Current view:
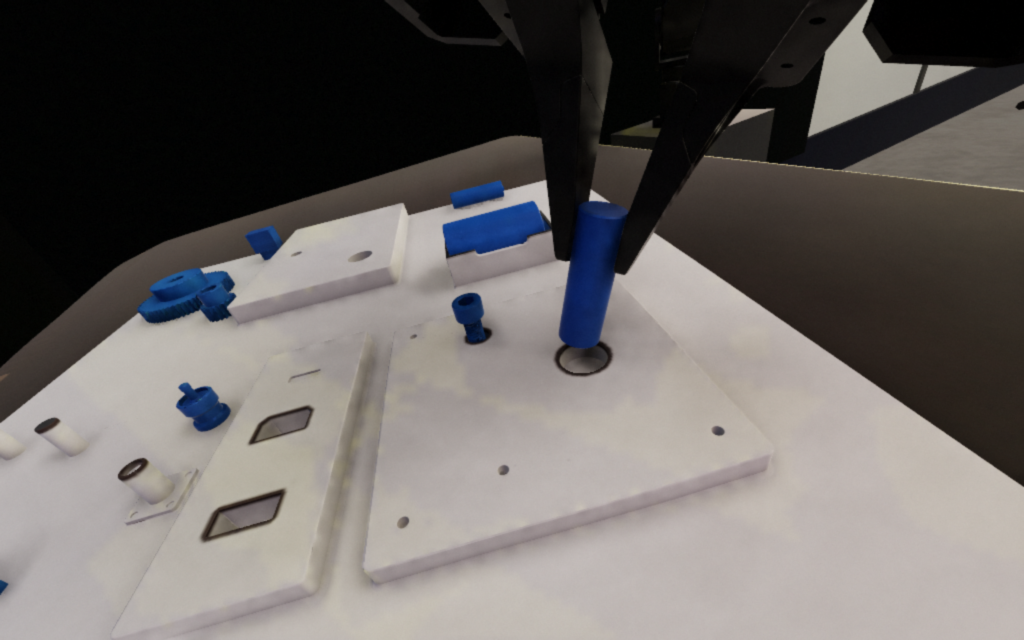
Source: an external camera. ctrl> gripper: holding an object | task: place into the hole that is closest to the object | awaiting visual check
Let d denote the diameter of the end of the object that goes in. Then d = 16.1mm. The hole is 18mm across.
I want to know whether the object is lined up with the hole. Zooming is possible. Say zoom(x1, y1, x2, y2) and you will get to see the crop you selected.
zoom(430, 170, 710, 450)
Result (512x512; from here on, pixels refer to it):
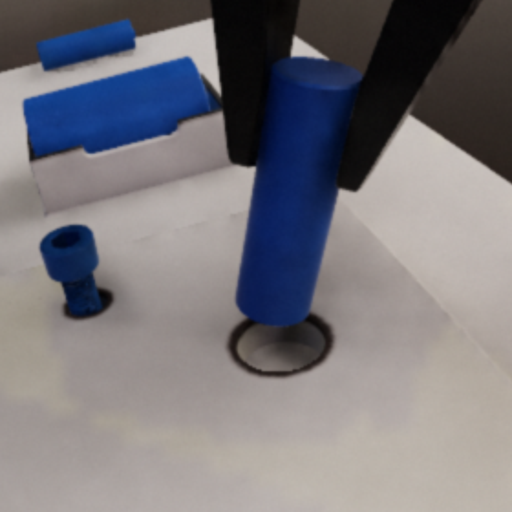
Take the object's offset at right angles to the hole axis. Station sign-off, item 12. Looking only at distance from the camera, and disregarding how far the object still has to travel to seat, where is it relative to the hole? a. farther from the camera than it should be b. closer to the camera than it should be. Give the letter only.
a
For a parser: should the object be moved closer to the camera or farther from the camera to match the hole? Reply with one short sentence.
It should be moved closer to the camera.
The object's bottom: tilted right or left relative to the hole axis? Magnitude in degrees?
Left, 15°
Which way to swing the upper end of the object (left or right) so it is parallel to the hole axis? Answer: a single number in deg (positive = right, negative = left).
-15
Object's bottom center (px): (272, 304)
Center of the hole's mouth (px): (280, 340)
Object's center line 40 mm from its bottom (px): (307, 121)
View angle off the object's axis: 54°
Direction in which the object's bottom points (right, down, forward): [-0.06, 0.82, 0.57]
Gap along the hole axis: 6.1 mm
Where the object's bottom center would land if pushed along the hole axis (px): (275, 327)
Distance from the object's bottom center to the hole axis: 4.6 mm
